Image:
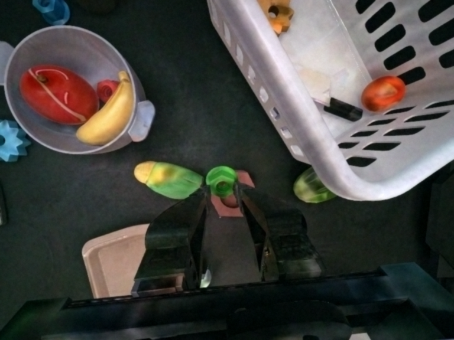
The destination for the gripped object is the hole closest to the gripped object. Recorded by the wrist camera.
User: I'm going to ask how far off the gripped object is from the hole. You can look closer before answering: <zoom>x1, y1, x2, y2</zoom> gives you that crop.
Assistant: <zoom>150, 120, 270, 240</zoom>
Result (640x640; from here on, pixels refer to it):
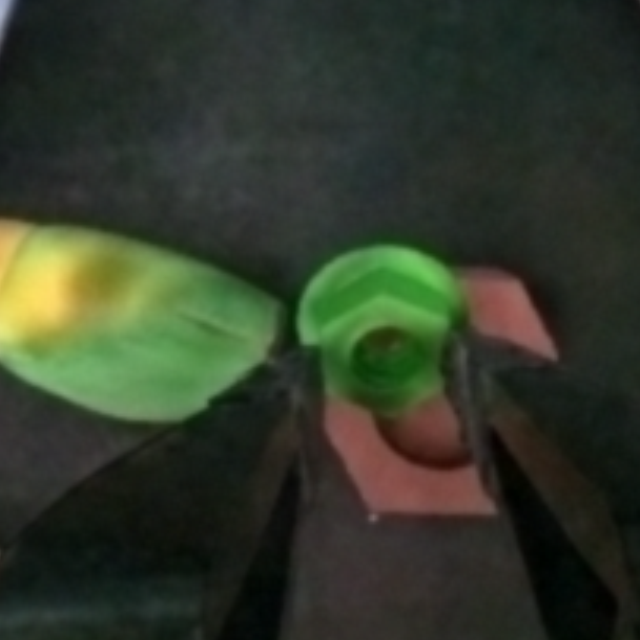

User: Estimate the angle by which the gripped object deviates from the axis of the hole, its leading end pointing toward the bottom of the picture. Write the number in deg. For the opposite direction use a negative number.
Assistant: -21

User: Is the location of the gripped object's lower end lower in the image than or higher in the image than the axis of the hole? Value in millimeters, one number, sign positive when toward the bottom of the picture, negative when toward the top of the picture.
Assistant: -21.1

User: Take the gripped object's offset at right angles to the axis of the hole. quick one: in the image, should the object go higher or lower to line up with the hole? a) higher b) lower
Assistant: b

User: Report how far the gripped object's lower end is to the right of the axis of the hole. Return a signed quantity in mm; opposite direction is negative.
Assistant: -14.1

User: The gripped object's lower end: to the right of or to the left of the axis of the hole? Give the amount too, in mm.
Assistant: 14.1 mm left

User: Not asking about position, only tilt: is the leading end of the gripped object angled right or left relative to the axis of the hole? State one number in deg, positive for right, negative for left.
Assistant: -1
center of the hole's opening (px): (445, 397)
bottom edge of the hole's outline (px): (444, 470)
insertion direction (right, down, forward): [-0.04, -0.08, 1.00]
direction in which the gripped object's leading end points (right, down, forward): [-0.07, -0.44, 0.90]
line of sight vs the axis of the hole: 15°

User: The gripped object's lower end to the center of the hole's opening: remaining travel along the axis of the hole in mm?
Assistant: Hard to tell when looking along the axis: probably 17 to 36 mm. A side view would help.
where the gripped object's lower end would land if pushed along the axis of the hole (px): (382, 306)
